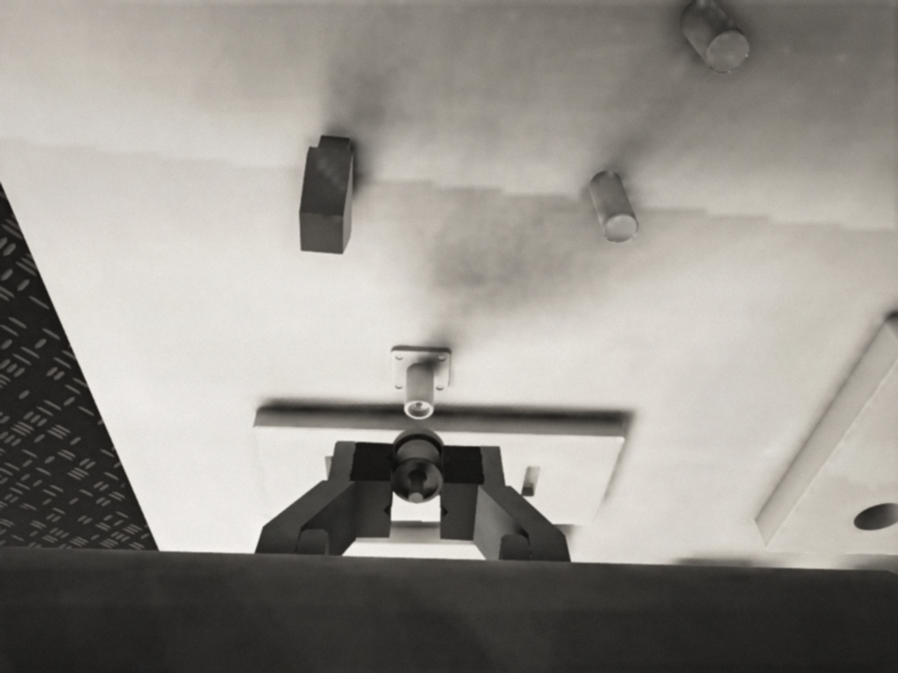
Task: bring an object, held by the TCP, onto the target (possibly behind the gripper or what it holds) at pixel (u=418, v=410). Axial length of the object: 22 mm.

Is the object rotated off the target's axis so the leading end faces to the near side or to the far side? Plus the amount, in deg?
far side, 22 deg

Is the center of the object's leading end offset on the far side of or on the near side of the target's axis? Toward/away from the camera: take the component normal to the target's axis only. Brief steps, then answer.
Leading end at [418, 450], target at [418, 410]
Gap along the axis ≈ 13.2 mm
Pushed straight on, it lands at [419, 413]
Its miss has a component of 3.6 px to the far side
Scale that way ≈ 2.35 px/mm
Offset = 3.6 / 2.35 = 1.5 mm
Answer: far side
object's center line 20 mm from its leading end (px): [416, 493]
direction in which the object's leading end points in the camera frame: [-0.02, -0.35, 0.94]
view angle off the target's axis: 49 deg
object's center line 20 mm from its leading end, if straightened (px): [416, 515]
